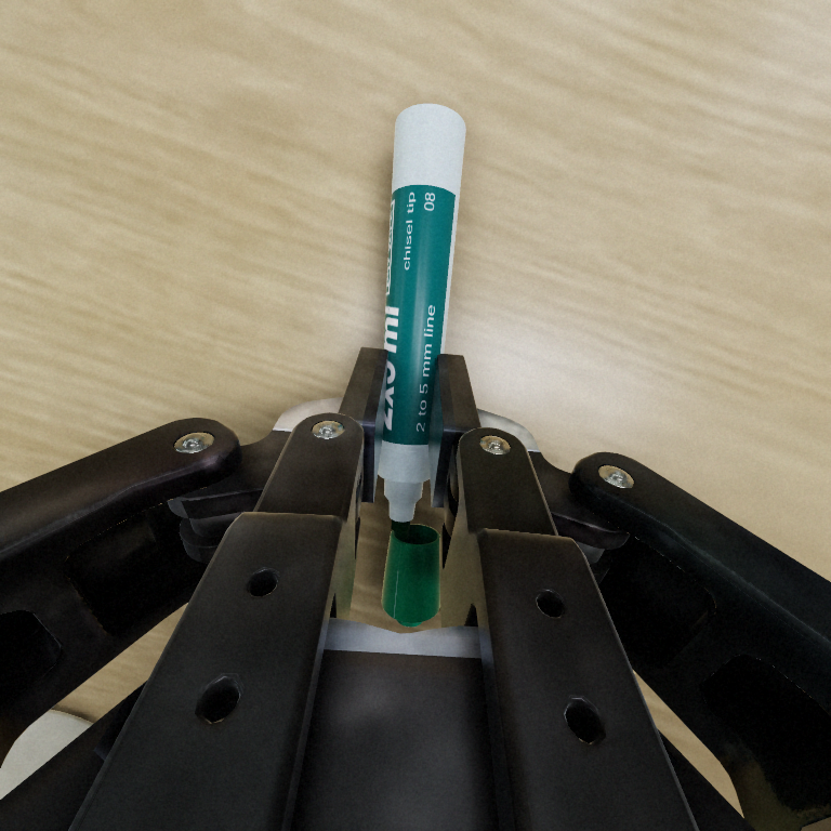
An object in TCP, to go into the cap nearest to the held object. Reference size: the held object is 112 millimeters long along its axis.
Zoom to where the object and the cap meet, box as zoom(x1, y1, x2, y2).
zoom(320, 450, 460, 590)
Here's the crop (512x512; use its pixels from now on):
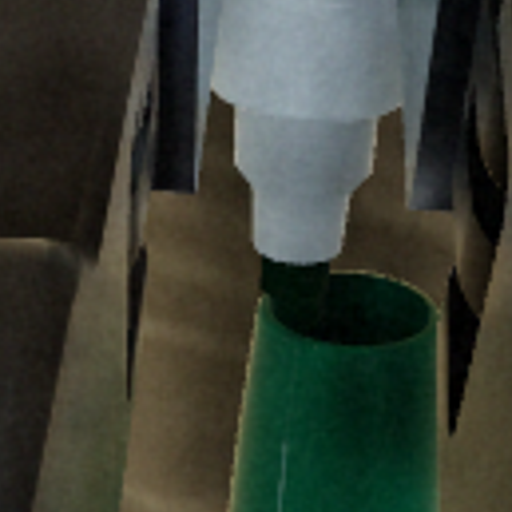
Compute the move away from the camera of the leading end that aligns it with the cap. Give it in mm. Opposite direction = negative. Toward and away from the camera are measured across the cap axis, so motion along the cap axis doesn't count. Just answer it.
2
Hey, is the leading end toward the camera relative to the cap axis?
Yes
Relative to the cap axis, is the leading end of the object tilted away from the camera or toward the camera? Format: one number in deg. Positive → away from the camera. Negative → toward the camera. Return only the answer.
1.2
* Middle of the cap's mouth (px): [350, 307]
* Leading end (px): [303, 315]
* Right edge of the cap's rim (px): [430, 313]
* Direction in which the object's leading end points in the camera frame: [-0.08, 0.99, 0.15]
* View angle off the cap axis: 64.9 deg
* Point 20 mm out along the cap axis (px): [367, 76]
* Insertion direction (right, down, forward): [-0.07, 0.99, 0.13]
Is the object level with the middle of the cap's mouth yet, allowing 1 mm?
Yes
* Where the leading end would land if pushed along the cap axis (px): [303, 317]
